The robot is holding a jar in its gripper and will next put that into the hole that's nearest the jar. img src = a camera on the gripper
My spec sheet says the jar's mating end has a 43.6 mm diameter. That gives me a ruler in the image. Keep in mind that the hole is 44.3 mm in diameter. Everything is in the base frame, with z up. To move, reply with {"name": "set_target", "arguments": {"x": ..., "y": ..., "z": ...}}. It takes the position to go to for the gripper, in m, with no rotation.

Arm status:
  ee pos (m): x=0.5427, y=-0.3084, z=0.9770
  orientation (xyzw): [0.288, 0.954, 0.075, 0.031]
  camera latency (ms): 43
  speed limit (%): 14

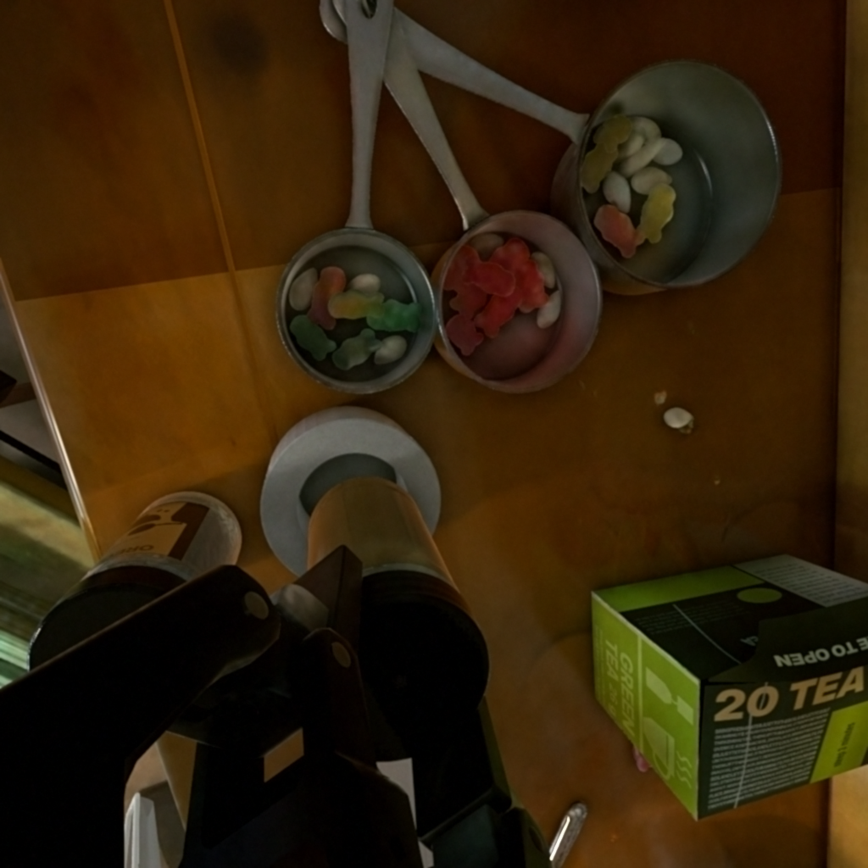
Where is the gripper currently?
x=0.5427, y=-0.3084, z=0.9770
